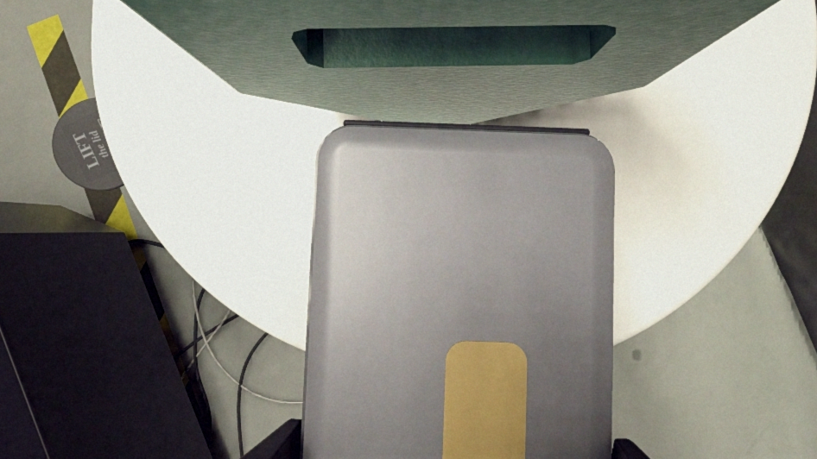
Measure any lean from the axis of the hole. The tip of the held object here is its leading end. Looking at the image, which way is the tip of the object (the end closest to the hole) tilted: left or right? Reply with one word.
right
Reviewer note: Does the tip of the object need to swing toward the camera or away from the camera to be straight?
The tip needs to swing 2° toward the camera.
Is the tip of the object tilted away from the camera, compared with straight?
Yes
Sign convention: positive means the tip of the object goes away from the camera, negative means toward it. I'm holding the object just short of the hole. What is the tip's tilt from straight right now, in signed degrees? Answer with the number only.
2
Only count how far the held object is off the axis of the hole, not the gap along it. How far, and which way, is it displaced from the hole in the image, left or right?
2.2 mm right
